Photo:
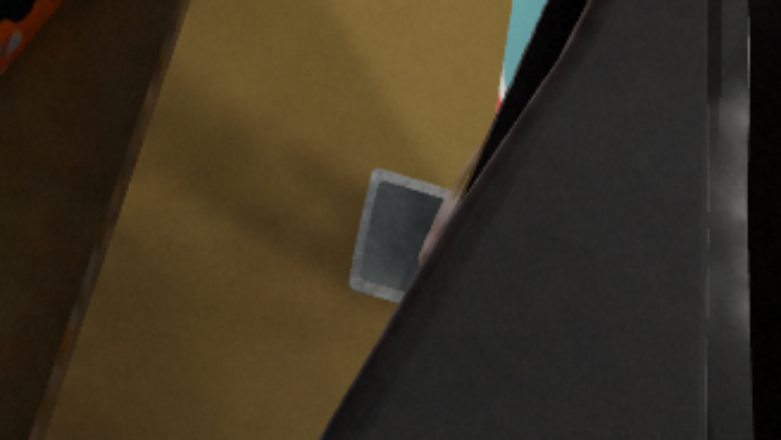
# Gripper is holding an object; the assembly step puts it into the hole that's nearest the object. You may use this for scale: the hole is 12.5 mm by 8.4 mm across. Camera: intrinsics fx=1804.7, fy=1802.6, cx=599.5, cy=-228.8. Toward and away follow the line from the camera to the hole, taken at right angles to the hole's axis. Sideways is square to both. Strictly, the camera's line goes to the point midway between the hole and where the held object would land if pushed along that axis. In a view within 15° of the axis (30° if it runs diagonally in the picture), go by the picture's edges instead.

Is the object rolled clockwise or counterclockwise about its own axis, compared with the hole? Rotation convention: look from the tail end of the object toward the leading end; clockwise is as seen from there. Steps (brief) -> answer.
Across its leading end, its midline runs from [426, 235] to [493, 270]
Matched to the hole, that would run from [424, 241] to [494, 263]
So it's rolled about 12° clockwise
Answer: clockwise
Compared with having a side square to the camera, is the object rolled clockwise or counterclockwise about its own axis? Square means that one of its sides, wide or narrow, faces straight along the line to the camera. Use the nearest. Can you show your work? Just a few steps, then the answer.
Across its leading end, its midline runs from [426, 235] to [493, 270]
Square to the camera, that would run from [429, 230] to [490, 274]
So it's rolled about 9° counterclockwise
Answer: counterclockwise
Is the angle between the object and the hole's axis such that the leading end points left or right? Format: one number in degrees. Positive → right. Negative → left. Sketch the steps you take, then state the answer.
Leading end at [459, 252]
10 mm back along its center line: [495, 201]
If it were straight, that would be at [492, 200]
The difference has a component of 2.3 px right
At about 10.16 px/mm, that's 2.3 / 10.16 = 0.2 mm
Its tail end leans asin(0.2 / 10) = 1° that way, so its leading end points left
Answer: -1
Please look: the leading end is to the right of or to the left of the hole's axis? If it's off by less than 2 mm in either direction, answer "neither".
right
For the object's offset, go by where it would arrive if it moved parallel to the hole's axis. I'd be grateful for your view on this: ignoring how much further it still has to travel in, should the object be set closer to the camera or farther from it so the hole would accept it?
farther
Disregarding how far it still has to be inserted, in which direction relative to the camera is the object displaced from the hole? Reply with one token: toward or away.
toward
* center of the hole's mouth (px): [406, 238]
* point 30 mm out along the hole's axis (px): [503, 73]
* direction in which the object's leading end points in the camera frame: [-0.39, 0.68, 0.62]
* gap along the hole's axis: 6.1 mm
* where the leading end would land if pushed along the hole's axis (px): [440, 283]
